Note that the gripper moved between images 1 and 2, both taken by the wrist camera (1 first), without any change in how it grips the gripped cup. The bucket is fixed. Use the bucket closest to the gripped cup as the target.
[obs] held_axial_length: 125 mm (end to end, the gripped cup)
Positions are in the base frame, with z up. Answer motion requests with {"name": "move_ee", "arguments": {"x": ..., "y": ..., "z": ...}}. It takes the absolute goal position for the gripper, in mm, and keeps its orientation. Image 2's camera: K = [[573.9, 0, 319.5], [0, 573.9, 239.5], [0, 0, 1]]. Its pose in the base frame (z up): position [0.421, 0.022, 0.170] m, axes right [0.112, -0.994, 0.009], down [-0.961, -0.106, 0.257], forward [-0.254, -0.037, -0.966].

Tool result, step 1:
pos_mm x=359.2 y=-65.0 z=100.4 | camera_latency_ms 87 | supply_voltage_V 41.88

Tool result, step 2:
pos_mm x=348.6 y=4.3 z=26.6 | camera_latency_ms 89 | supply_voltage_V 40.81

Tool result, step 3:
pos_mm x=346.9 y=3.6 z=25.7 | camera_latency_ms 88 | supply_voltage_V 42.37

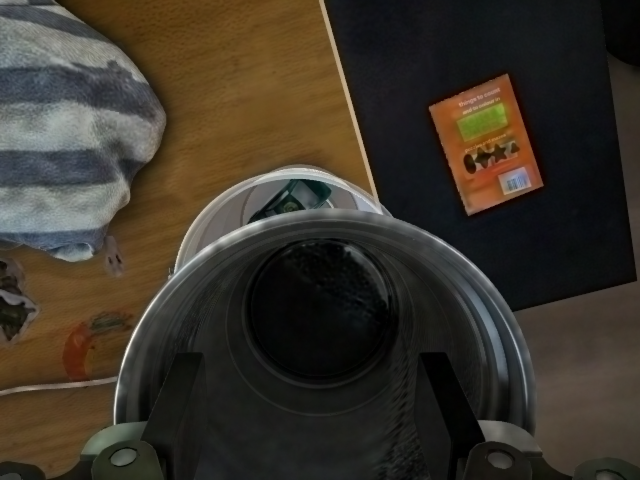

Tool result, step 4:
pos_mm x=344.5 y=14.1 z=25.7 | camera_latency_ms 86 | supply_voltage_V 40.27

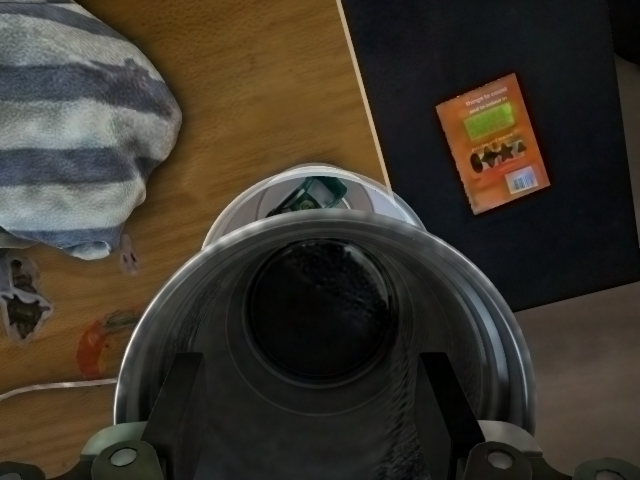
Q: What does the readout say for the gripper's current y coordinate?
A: 14.1 mm
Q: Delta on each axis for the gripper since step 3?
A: x=-2.4 y=10.5 z=0.0
